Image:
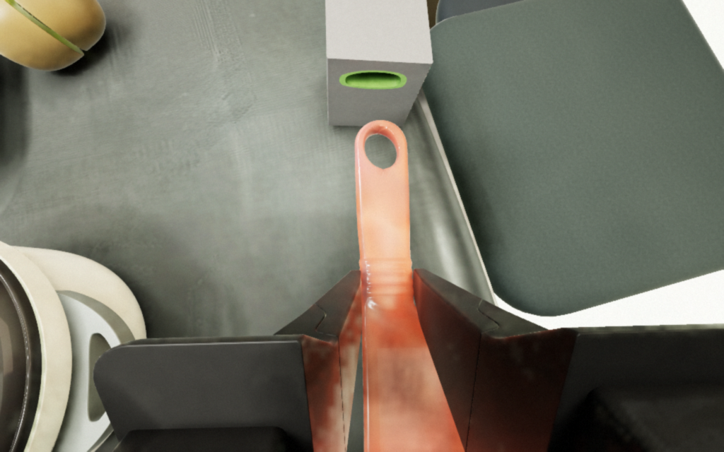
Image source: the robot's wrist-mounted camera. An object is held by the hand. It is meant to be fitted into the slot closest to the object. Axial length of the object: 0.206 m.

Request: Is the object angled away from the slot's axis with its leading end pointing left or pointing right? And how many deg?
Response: left, 1 degree
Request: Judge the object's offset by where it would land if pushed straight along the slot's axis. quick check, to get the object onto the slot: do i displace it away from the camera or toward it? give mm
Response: toward the camera, 4 mm
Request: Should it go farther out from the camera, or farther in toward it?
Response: Farther in toward the camera, 4 mm.
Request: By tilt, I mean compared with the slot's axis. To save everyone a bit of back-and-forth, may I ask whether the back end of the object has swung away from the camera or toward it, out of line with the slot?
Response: Toward
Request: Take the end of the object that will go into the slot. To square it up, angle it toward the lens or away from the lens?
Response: Toward the lens
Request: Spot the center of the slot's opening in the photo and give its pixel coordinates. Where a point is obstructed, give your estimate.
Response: [373, 80]
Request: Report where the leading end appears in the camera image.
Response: [379, 122]
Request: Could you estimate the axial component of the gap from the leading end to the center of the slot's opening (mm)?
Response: 20 mm
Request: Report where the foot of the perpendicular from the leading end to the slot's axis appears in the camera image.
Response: [375, 118]
